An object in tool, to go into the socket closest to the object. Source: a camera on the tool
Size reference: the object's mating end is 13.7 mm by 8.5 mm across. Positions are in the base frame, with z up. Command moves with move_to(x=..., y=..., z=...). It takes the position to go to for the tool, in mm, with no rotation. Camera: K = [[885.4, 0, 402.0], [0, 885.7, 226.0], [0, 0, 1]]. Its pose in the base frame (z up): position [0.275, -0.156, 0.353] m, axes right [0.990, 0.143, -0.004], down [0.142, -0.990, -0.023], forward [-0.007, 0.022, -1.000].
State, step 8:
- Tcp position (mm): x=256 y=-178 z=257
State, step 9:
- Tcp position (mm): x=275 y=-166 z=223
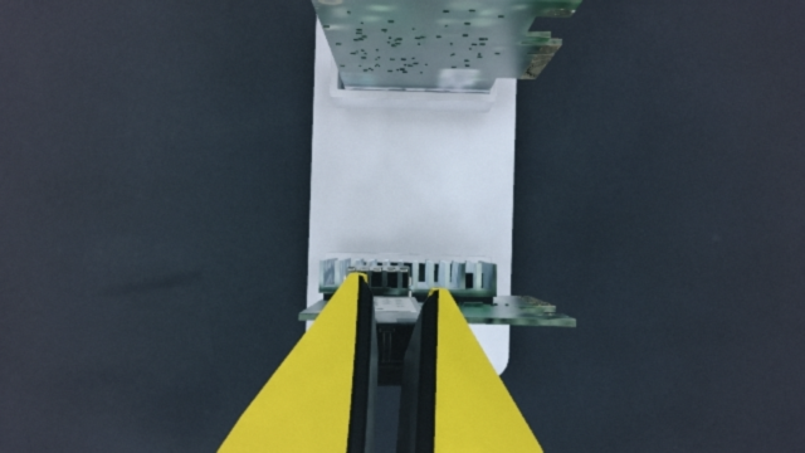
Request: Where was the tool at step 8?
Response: x=256 y=-178 z=257
